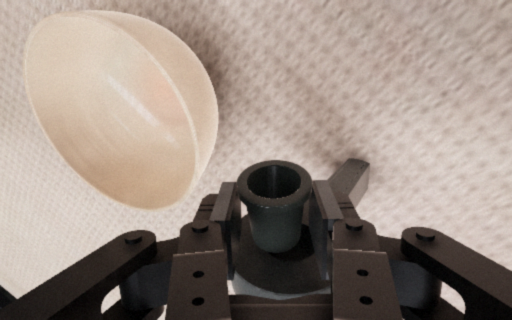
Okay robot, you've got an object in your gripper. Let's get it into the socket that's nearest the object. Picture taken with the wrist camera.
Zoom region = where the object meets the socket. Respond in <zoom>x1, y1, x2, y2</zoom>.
<zoom>180, 140, 350, 310</zoom>
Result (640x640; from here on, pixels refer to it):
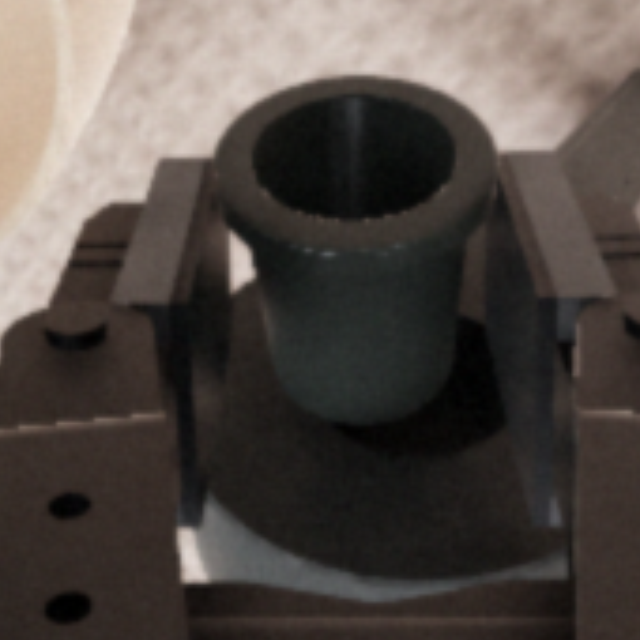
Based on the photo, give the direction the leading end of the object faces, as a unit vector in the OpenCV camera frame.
[0.06, 0.82, 0.56]
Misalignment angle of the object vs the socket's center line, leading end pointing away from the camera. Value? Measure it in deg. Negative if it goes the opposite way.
2.4
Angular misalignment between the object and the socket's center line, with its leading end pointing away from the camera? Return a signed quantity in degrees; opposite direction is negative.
2.4
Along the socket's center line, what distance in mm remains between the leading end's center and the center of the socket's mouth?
3 mm
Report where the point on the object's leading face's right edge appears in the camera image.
[451, 359]
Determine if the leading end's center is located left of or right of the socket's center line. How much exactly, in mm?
6 mm left
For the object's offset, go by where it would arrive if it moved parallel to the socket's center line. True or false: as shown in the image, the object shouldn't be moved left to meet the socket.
True
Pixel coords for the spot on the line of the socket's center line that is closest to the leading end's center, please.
[418, 359]
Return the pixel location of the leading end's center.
[362, 362]
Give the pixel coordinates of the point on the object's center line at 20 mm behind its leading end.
[357, 230]
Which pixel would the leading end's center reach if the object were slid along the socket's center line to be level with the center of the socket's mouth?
[364, 382]
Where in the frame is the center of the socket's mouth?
[419, 378]
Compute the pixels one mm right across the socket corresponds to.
8.7
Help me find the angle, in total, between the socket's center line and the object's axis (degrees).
2.8
